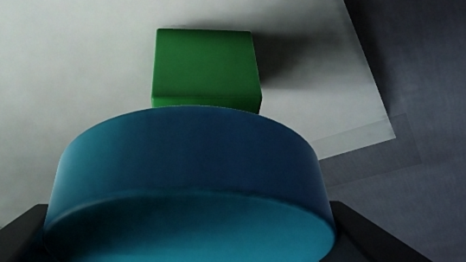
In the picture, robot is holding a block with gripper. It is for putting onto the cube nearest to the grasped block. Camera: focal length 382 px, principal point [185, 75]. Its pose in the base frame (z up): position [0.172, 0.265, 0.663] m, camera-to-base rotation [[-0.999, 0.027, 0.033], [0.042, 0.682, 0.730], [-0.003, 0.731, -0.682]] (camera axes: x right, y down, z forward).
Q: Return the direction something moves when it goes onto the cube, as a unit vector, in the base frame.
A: [0.00, 0.00, -1.00]

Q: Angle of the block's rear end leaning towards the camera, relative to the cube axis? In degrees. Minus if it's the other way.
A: -1

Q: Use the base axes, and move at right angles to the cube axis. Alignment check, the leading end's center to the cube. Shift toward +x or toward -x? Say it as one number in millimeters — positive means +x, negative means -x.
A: -4

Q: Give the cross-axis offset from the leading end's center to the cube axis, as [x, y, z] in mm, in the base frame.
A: [-4.0, 11.5, 0.0]

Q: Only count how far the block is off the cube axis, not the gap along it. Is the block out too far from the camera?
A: No

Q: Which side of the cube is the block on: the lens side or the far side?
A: the lens side

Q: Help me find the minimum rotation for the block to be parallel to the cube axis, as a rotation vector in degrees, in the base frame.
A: [1, 0, 0]

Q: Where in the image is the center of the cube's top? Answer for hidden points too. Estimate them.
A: [204, 130]

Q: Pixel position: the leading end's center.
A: [188, 179]

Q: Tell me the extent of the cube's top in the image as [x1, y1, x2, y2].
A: [149, 97, 264, 158]

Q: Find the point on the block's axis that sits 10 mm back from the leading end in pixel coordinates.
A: [189, 228]

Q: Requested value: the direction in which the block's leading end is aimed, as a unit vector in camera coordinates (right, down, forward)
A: [0.00, -0.75, 0.67]

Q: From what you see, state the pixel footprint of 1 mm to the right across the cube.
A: 3.8

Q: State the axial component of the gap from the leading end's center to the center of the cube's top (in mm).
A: 20 mm

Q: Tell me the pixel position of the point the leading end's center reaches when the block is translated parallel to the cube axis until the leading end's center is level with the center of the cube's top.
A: [188, 103]

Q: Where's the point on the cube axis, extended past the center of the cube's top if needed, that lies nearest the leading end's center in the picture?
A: [207, 203]

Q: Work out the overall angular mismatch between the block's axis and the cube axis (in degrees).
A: 1°
